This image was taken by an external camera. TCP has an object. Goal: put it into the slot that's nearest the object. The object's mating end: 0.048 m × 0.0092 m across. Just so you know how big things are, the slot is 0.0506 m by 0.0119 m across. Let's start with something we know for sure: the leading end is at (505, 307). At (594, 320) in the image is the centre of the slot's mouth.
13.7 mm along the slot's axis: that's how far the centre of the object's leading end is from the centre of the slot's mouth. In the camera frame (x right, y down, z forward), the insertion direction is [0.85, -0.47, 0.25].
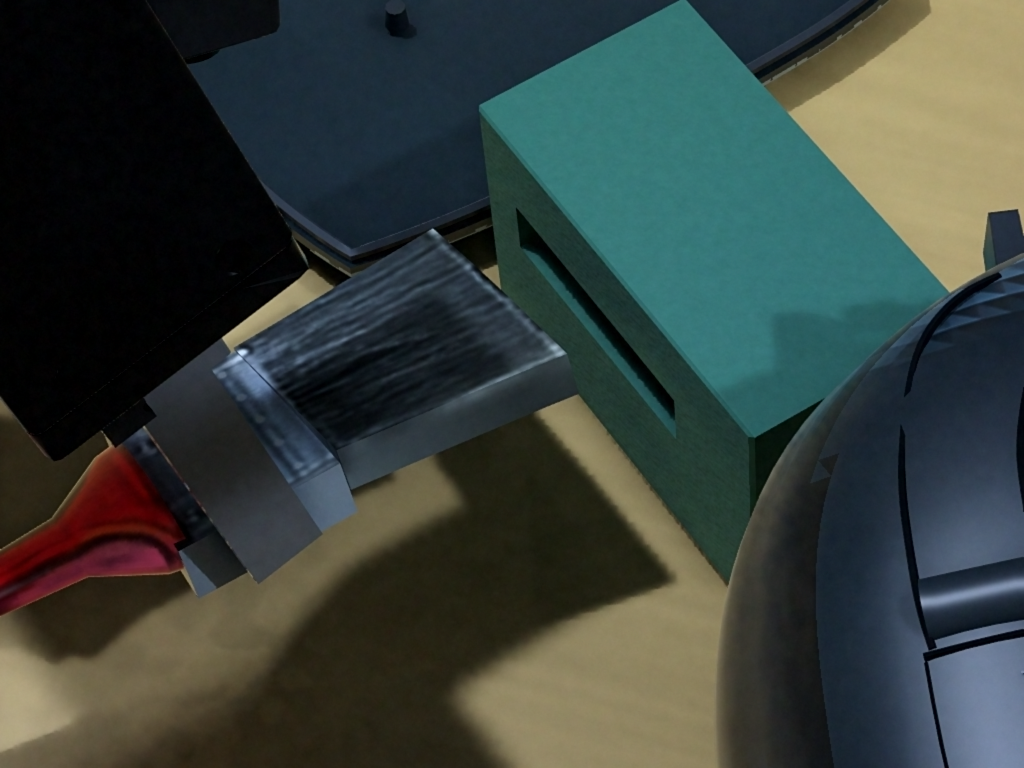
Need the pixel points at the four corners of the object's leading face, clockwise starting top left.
(435, 226), (567, 352), (580, 393), (448, 266)
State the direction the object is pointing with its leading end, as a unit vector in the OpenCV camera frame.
[0.85, -0.48, 0.24]
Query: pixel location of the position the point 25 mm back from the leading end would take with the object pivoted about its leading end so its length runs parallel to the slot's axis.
(380, 375)
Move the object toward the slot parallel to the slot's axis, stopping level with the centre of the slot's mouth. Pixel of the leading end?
(572, 271)
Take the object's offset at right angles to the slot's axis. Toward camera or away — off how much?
2.7 mm toward the camera.
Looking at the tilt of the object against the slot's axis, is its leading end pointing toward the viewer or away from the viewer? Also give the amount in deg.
Toward, 1 degree
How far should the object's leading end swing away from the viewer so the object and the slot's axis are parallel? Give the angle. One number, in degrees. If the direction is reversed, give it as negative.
1
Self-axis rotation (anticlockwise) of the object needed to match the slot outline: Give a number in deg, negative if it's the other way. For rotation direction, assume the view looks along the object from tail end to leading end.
-18
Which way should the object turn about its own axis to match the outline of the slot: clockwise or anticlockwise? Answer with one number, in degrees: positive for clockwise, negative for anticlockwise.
18
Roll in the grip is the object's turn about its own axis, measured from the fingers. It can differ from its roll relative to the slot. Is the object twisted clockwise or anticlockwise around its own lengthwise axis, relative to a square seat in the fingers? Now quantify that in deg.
Anticlockwise, 4 degrees
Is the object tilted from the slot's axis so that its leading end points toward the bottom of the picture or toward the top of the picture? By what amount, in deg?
Up, 1 degree
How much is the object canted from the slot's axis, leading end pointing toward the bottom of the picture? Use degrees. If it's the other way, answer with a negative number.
-1
